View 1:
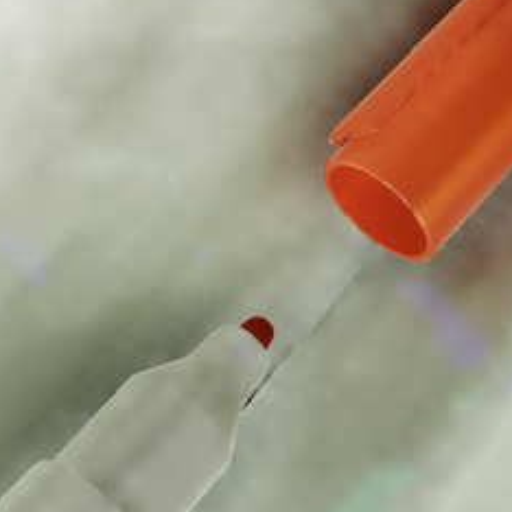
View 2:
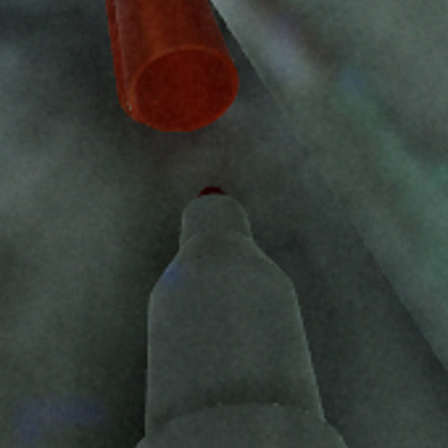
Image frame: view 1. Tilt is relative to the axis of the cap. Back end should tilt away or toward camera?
away
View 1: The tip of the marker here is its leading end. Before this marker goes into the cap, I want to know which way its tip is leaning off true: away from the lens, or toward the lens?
Away from the lens
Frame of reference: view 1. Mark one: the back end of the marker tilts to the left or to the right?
right
